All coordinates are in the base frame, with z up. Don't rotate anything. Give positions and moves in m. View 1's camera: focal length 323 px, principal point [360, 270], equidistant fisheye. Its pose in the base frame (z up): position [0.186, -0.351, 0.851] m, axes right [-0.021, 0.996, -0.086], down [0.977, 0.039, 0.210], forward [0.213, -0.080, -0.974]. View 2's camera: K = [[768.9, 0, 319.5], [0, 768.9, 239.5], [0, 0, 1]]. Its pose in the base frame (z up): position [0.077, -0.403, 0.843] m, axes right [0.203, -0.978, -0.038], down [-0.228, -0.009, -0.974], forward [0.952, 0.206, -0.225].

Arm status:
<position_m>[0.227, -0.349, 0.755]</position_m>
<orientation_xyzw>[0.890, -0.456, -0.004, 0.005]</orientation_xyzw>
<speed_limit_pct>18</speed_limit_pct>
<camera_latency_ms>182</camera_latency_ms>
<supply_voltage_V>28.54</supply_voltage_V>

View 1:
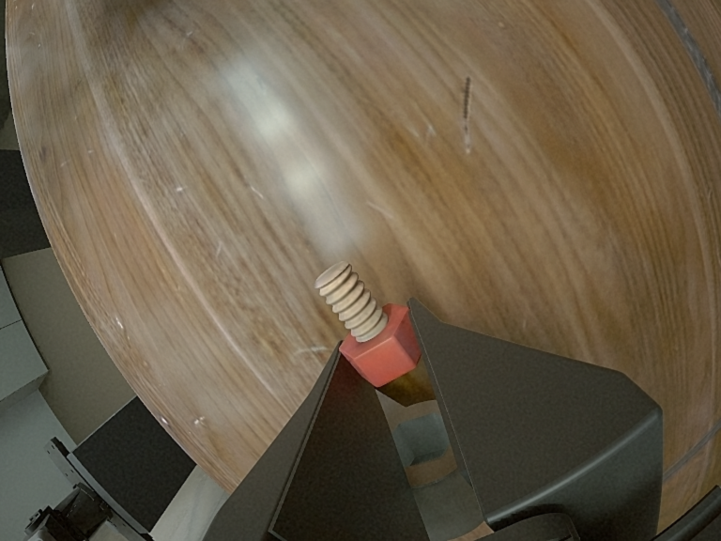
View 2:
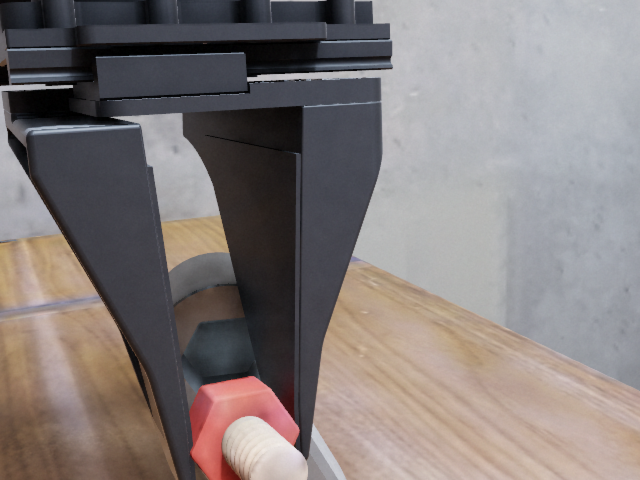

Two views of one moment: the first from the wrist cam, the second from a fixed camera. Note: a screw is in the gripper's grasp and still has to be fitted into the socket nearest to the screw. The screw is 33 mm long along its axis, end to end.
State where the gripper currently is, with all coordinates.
[0.227, -0.349, 0.755]
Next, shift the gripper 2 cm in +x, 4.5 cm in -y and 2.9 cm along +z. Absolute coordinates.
[0.247, -0.394, 0.784]
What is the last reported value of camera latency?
182 ms
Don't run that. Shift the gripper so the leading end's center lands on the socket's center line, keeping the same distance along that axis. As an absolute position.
[0.228, -0.351, 0.758]
